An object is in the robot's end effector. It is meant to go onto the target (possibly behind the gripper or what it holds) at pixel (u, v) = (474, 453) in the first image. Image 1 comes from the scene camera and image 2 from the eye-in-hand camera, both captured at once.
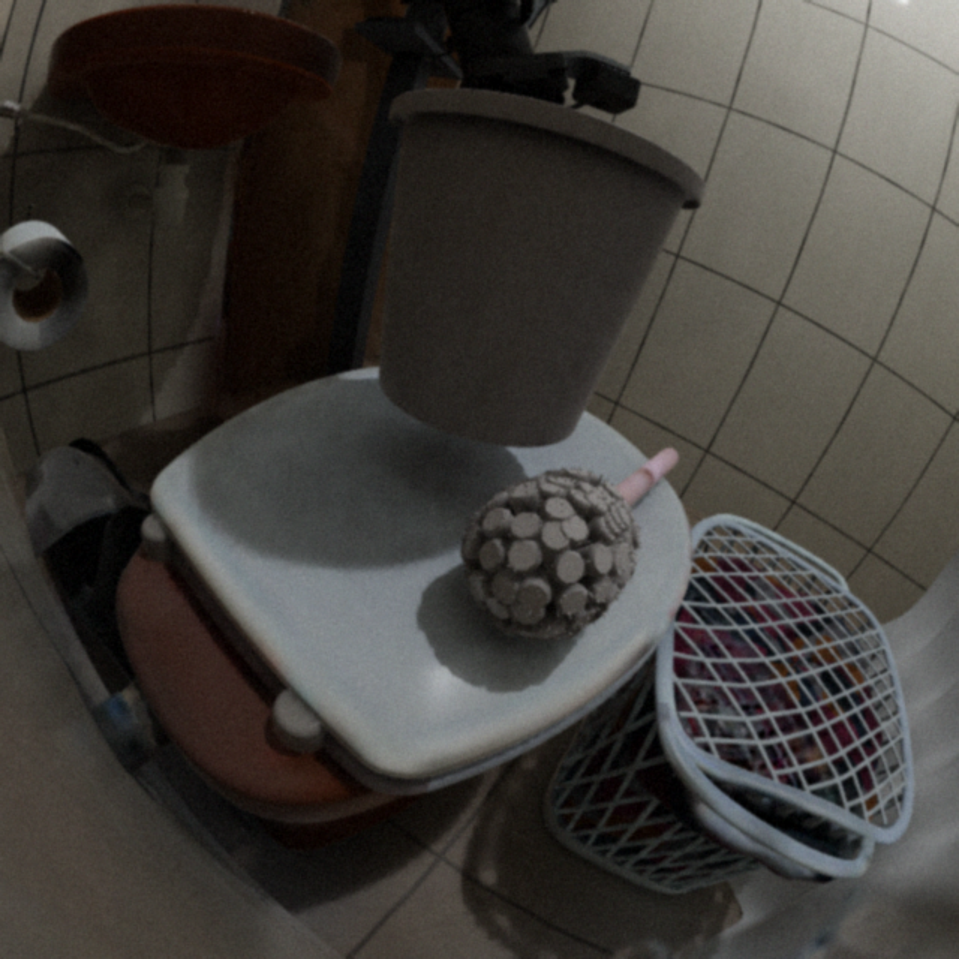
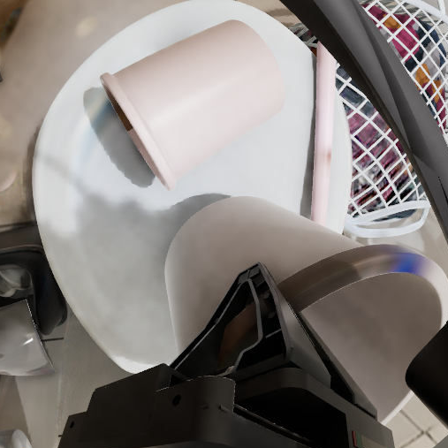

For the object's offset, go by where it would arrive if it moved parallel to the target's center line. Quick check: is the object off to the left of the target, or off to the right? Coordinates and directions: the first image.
It's off to the left.

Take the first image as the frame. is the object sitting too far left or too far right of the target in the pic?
too far left

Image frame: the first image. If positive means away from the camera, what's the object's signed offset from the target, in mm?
-18.1 mm
